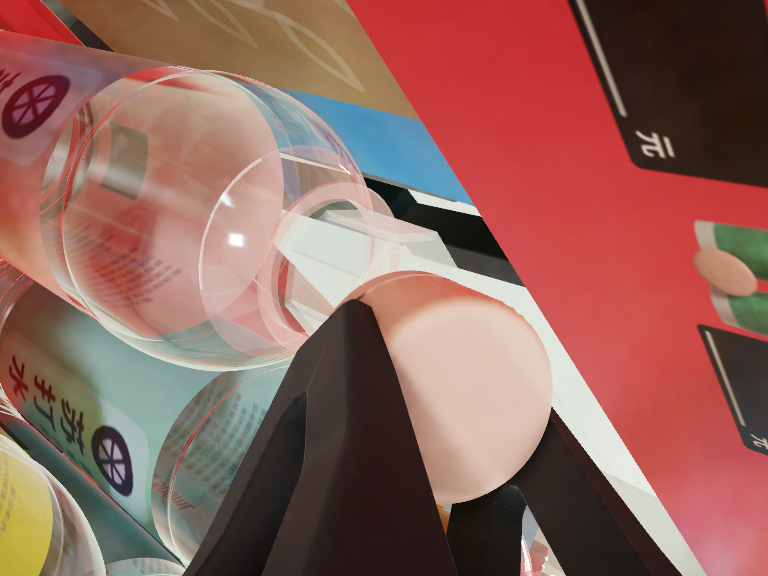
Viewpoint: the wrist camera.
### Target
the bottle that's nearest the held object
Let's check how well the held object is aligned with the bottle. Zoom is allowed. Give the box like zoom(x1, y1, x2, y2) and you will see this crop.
zoom(220, 190, 590, 560)
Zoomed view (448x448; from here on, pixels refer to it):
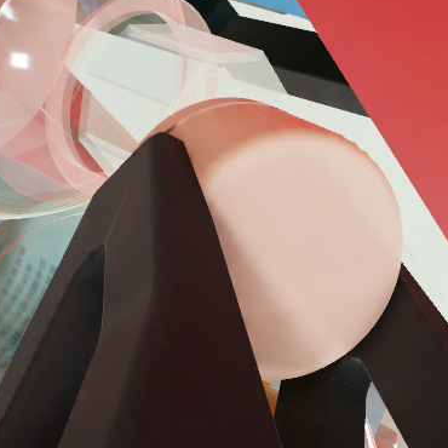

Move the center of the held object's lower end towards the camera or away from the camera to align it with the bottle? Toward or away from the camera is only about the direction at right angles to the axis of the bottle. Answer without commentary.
Away

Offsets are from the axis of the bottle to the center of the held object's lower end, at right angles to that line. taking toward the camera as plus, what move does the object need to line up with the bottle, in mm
-3.3 mm

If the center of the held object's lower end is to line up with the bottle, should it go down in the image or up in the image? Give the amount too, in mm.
Up, 9.5 mm

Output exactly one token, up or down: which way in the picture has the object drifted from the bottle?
down

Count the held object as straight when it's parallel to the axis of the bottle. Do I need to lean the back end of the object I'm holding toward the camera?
No.

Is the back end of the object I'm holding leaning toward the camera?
Yes.
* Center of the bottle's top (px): (226, 134)
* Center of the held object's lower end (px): (223, 213)
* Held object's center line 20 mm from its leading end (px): (293, 258)
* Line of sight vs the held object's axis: 27°
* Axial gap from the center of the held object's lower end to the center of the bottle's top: 8.0 mm
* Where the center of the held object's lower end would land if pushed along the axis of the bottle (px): (181, 193)
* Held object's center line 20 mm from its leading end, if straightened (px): (345, 272)
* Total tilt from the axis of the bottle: 23°
